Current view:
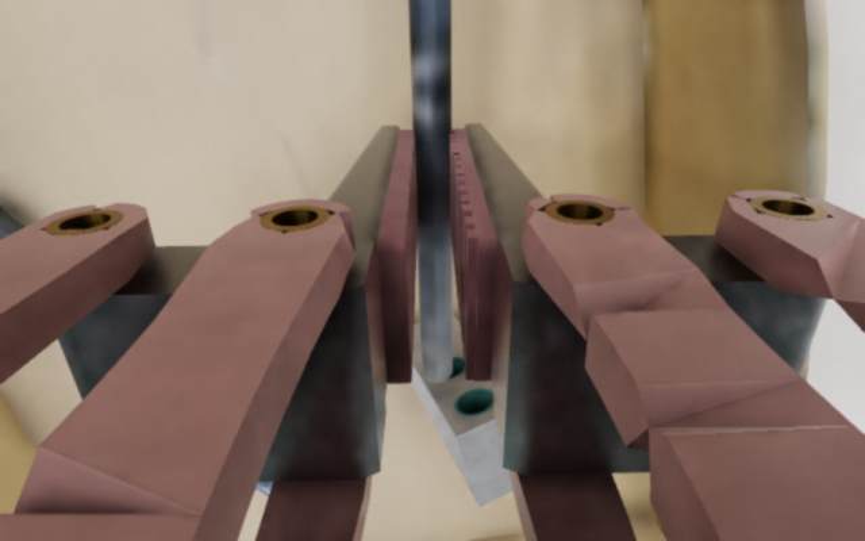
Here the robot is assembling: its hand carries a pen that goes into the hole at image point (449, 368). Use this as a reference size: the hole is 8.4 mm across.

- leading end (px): (437, 374)
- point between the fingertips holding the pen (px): (432, 178)
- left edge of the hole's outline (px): (434, 373)
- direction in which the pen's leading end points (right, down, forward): [0.02, 0.90, 0.44]
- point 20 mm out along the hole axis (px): (428, 301)
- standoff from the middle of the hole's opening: 3.3 mm
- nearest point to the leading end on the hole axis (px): (446, 357)
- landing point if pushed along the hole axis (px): (440, 385)
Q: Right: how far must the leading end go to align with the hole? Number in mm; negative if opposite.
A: +3.6
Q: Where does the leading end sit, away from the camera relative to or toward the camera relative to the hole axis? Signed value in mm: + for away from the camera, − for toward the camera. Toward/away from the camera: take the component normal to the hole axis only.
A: -6.4
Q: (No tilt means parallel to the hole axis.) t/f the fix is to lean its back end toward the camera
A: false
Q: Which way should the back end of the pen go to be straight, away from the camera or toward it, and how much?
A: Away from the camera, 6.2 degrees.
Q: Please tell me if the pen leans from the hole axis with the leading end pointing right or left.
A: left
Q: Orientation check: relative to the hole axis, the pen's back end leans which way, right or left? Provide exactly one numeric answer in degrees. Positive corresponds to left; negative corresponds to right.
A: -14.1
